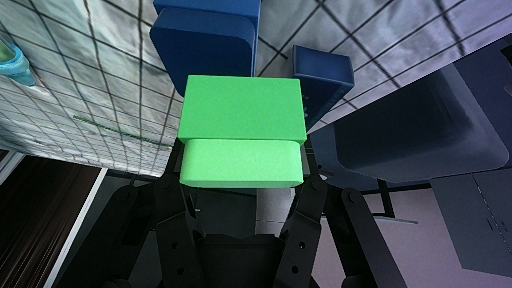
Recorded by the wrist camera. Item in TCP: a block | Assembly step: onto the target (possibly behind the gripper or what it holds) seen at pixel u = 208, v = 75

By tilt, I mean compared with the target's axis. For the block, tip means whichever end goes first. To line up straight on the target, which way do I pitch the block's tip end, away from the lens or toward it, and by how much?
Away from the lens, 3°
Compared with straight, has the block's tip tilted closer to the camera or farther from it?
Closer to the camera.
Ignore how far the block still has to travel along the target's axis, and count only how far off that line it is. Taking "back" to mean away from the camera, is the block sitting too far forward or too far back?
too far back
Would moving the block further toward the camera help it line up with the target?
Yes
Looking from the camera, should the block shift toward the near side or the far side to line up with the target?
Near side
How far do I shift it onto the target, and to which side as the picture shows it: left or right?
29.5 mm to the left
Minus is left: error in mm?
29.5 mm
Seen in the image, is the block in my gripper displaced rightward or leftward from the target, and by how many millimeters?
Rightward, 29.5 mm
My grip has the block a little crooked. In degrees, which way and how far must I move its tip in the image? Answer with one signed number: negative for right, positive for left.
-6°
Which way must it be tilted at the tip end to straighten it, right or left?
right
